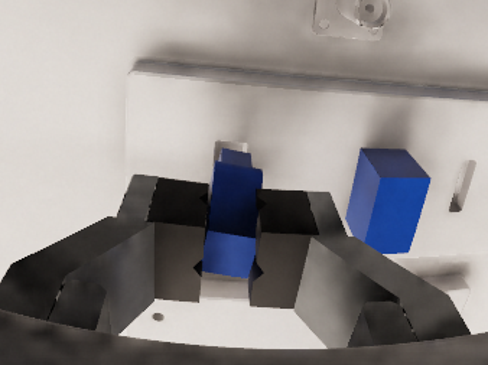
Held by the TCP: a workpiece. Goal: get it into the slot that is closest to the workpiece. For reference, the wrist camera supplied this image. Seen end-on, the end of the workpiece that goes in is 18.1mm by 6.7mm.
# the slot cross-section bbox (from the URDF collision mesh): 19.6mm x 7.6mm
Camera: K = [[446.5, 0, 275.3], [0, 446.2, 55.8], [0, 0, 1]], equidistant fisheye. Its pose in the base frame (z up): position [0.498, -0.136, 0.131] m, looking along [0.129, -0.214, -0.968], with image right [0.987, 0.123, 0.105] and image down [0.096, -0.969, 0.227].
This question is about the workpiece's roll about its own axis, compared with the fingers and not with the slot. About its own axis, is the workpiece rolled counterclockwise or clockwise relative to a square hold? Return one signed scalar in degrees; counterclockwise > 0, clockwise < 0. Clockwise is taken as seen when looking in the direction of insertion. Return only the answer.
-6
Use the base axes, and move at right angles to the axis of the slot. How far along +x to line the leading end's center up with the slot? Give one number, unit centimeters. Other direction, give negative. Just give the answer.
+0.02
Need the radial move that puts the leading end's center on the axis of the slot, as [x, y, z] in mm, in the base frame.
[0.2, -1.6, 0.0]
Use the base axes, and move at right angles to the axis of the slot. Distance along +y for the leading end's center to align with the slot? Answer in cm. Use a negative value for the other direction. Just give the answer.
-0.16
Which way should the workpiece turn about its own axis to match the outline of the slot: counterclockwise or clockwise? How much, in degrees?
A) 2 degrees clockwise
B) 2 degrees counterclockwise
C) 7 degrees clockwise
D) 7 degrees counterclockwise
D
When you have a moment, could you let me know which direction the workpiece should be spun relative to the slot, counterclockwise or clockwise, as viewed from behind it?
Counterclockwise
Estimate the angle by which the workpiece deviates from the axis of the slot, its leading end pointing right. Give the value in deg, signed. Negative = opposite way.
0
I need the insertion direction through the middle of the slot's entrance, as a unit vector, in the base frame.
[0.00, 0.00, -1.00]
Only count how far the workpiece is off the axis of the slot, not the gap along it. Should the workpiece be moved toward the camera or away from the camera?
away from the camera
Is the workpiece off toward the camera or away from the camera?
toward the camera
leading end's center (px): (227, 185)
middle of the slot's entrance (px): (227, 178)
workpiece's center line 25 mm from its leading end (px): (228, 252)
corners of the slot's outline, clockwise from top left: (215, 140), (247, 143), (239, 212), (209, 210)
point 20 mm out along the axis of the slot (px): (228, 224)
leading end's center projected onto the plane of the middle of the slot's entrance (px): (227, 172)
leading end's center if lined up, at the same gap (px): (228, 191)
